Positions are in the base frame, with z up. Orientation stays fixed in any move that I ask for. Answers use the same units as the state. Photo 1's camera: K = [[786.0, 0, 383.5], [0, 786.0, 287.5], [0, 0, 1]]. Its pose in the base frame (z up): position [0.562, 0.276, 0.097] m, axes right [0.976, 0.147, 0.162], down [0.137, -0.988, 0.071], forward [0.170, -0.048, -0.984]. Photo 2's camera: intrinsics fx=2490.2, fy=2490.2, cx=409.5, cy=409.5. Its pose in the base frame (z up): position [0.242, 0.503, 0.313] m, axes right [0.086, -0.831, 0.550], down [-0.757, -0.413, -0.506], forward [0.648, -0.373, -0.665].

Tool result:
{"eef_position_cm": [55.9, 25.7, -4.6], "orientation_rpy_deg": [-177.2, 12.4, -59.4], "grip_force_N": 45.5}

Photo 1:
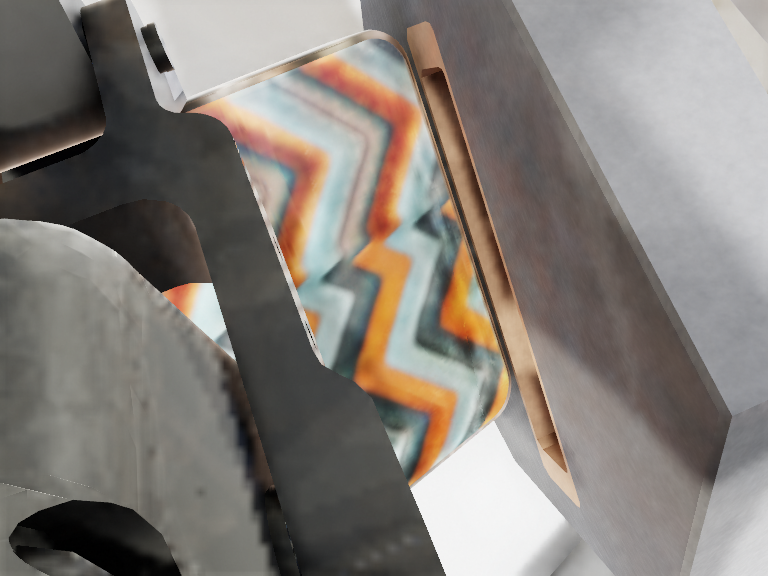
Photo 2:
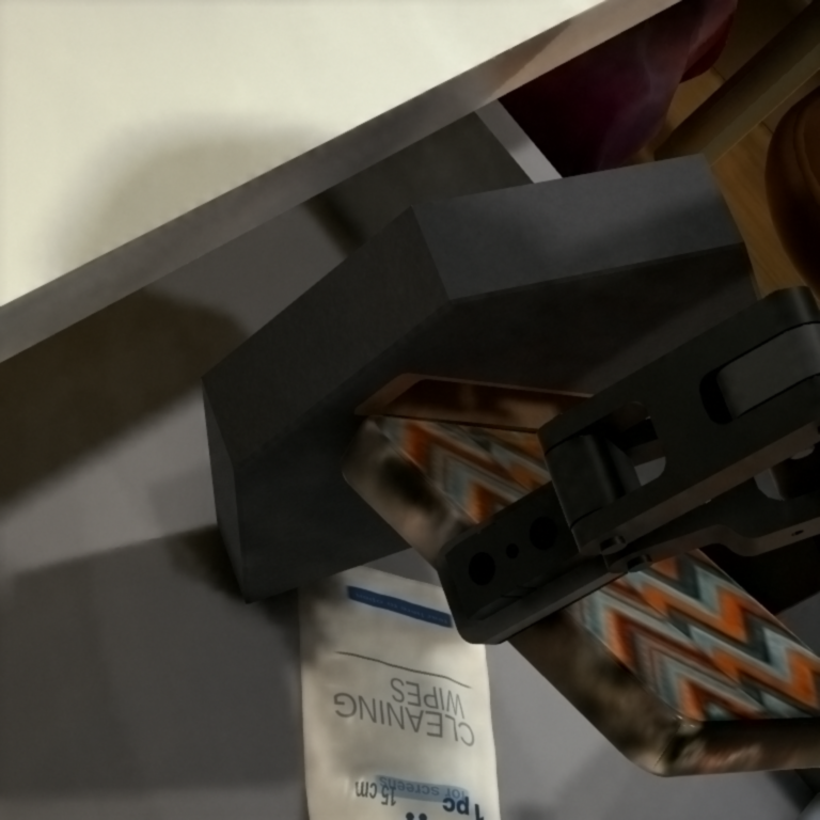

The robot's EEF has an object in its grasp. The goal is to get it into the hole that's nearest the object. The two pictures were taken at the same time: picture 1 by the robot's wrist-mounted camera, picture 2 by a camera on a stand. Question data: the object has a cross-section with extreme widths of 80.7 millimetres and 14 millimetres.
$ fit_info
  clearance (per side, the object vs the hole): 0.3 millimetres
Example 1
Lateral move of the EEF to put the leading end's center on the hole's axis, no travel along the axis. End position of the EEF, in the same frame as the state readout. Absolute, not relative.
[56.5, 24.6, -3.5]
